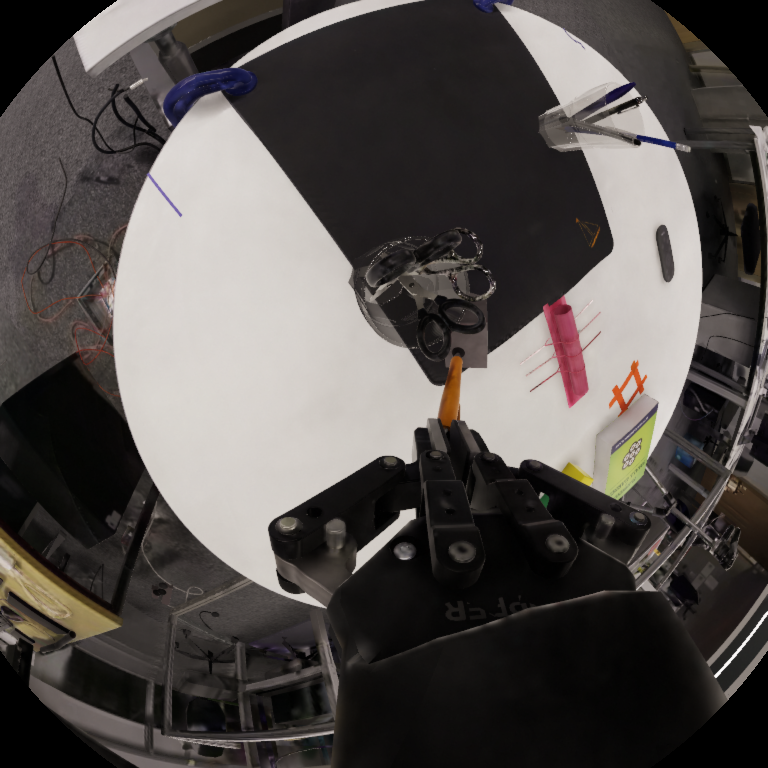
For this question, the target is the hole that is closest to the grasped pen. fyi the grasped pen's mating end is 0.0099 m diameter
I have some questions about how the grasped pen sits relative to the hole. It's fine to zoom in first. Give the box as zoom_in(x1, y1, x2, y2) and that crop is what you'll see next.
zoom_in(400, 320, 500, 420)
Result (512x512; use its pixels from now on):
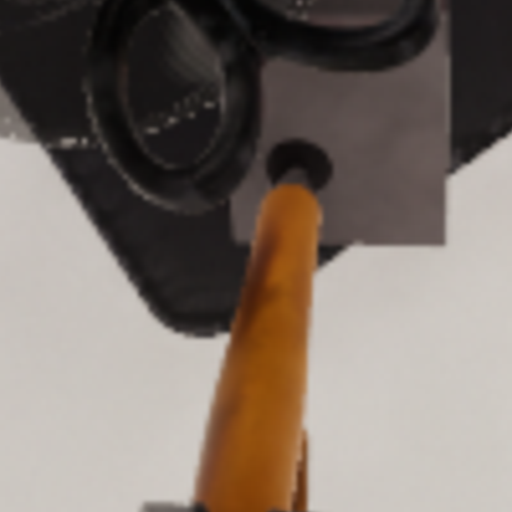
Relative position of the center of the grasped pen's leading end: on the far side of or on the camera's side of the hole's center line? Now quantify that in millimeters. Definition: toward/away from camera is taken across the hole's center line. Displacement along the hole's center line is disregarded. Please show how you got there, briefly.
Leading end at (296, 173), hole at (298, 167)
Gap along the axis ≈ 2.3 mm
Pushed straight in, it lands at (297, 165)
Its miss has a component of 2.1 px towards the camera
Scale that way ≈ 4.71 px/mm
Offset = 2.1 / 4.71 = 0.4 mm
Answer: 0.4 mm to the camera's side
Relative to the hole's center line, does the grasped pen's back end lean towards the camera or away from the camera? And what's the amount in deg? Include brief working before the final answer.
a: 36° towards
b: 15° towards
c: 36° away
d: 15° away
If it were straight, the grasped pen would be seen about 36° from end-on
It's seen about 21° from end-on
Its back end leans 36 - 21 = 15° towards the camera, so its leading end points away from the camera
Answer: b
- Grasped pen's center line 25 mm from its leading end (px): (288, 230)
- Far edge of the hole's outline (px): (294, 195)
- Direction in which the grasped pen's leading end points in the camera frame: [0.26, -0.44, 0.86]
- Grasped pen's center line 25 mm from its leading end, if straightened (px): (283, 265)
